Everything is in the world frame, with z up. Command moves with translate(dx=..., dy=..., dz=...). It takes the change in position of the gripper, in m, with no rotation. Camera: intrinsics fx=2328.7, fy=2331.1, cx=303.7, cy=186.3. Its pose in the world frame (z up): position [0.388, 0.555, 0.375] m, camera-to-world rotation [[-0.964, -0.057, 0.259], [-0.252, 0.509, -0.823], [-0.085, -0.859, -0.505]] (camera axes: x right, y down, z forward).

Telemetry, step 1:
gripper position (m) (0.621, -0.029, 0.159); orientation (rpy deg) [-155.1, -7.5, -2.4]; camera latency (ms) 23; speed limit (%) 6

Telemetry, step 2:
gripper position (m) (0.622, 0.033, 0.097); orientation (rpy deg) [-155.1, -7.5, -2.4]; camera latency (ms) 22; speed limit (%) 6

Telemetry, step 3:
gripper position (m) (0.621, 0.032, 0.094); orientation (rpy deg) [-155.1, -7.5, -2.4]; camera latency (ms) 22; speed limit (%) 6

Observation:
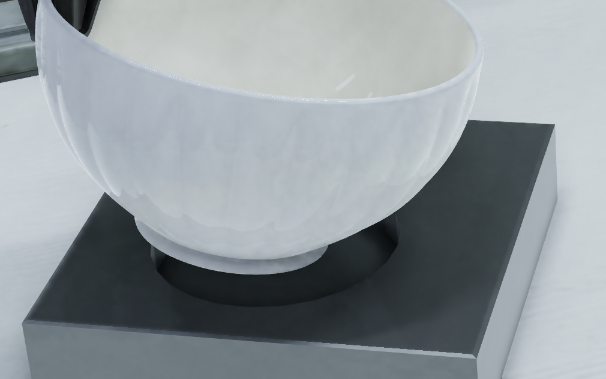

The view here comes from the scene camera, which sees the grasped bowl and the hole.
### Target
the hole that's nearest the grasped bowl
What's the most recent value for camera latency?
22 ms
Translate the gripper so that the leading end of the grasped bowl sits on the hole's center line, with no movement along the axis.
translate(dx=-0.008, dy=-0.014, dz=0.000)
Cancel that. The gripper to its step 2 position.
translate(dx=0.001, dy=0.001, dz=0.003)
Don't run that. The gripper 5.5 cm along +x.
translate(dx=0.055, dy=0.000, dz=0.000)
